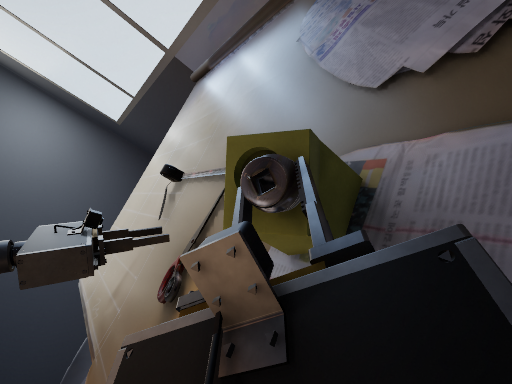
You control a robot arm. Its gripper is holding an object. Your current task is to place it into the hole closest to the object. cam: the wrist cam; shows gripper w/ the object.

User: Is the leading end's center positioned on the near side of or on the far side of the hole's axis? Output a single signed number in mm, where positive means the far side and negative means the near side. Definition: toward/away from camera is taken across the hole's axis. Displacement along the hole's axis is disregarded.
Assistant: -23
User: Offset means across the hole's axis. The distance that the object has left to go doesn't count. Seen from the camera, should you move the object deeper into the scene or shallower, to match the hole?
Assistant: Deeper
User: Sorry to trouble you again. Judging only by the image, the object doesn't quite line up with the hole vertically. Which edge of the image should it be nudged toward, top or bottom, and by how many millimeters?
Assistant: Top, 3 mm
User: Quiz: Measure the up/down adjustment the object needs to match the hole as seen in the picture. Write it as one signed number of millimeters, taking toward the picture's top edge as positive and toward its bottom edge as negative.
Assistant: +3 mm
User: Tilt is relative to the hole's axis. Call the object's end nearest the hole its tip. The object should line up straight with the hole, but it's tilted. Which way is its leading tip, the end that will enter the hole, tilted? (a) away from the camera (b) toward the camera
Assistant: a
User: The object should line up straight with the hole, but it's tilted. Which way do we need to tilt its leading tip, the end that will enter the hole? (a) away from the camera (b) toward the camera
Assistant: b
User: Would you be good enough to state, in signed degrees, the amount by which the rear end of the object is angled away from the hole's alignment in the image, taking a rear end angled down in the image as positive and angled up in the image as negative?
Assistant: +3°
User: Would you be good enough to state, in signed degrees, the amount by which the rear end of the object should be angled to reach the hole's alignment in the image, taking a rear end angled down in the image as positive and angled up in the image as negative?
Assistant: -3°
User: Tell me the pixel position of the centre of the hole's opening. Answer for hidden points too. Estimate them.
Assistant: (257, 173)
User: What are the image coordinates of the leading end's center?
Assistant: (279, 184)
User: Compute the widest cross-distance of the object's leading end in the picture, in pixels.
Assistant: 54 px
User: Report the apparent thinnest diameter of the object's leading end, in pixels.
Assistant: 52 px
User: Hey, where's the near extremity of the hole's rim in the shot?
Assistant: (282, 181)
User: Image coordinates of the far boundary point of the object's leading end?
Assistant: (255, 176)
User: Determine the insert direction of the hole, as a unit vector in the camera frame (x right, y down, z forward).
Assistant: [0.41, 0.08, 0.91]
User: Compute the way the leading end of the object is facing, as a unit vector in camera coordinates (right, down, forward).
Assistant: [0.37, 0.02, 0.93]
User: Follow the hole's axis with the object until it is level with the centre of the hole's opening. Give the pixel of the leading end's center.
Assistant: (280, 185)
